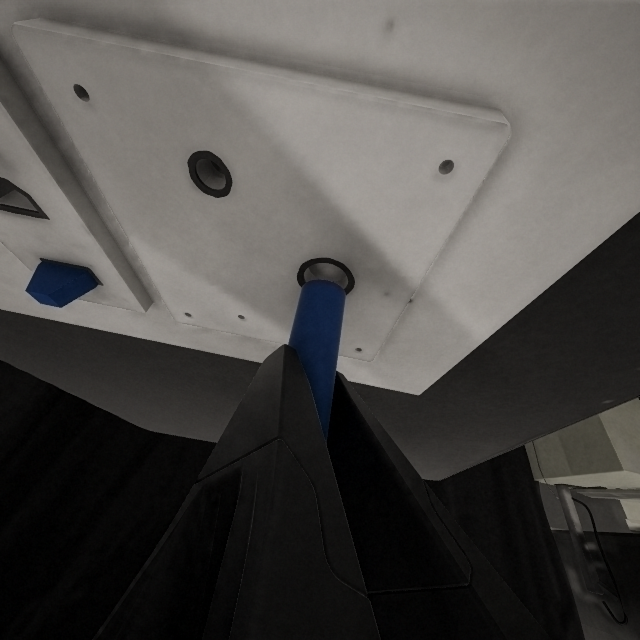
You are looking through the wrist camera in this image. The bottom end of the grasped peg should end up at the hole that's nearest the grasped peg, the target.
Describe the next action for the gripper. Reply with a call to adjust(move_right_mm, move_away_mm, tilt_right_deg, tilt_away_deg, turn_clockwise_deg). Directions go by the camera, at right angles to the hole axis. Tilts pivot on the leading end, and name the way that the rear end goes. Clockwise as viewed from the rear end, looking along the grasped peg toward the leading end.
adjust(-0.2, 2.3, -1, -6, 0)
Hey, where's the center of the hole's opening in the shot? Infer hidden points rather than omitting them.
(325,280)
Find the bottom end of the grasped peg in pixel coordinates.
(323,292)
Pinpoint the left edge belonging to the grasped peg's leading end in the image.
(301,288)
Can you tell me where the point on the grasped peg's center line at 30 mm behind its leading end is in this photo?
(308,373)
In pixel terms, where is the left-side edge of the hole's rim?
(303,275)
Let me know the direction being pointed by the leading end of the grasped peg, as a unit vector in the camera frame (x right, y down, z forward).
[0.16, -0.85, 0.50]
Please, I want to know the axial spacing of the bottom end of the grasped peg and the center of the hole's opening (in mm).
8.6 mm
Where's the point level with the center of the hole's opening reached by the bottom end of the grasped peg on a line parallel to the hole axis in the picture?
(327,276)
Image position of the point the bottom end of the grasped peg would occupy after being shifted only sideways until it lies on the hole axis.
(322,297)
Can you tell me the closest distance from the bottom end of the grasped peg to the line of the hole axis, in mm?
2.4 mm
